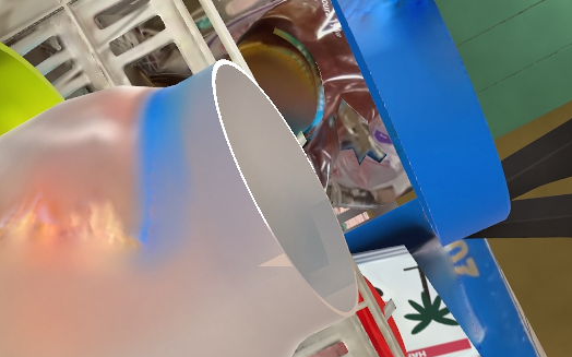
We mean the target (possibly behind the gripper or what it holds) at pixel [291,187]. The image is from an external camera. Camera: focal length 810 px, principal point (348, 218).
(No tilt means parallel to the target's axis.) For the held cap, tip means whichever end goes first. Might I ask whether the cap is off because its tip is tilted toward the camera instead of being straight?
Yes

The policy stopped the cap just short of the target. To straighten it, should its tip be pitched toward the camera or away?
Its tip should be pitched away from the camera.

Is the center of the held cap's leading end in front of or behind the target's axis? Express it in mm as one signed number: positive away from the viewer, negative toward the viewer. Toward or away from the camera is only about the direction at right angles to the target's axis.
4.3

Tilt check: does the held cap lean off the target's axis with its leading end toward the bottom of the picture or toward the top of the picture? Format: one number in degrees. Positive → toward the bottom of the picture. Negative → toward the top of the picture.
-3

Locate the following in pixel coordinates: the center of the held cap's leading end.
(379, 105)

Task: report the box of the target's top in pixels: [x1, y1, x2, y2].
[212, 60, 358, 316]

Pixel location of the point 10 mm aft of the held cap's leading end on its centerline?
(415, 88)

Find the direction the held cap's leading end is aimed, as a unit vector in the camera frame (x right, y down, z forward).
[-0.91, 0.41, 0.06]

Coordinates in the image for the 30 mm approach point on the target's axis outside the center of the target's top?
(396, 132)

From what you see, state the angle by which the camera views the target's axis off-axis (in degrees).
76

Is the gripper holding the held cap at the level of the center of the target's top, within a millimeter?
No

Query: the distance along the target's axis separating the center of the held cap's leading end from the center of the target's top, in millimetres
29.0

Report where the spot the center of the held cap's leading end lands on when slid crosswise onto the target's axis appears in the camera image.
(392, 134)

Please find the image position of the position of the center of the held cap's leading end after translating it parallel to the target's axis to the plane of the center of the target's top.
(280, 157)
